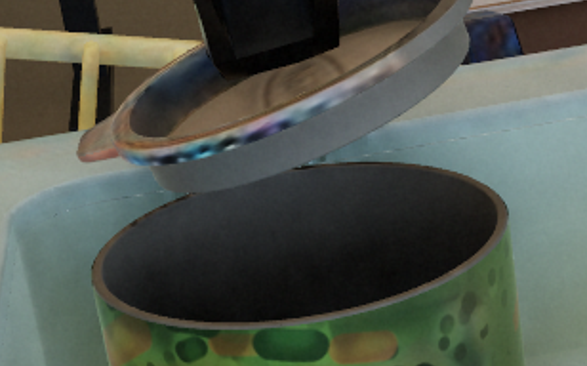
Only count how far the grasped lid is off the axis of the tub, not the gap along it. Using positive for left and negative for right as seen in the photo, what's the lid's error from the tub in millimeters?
-4.4 mm

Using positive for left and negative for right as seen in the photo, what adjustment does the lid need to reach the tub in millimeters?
+4.4 mm

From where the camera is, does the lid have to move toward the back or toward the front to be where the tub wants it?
front

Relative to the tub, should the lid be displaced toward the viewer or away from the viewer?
Toward the viewer

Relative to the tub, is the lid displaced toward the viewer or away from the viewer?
Away from the viewer

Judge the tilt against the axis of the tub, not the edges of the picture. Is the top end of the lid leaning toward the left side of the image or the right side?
Left side

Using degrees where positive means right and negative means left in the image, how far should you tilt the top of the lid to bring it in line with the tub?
15.4°

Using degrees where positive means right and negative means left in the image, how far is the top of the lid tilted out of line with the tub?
-15.4°
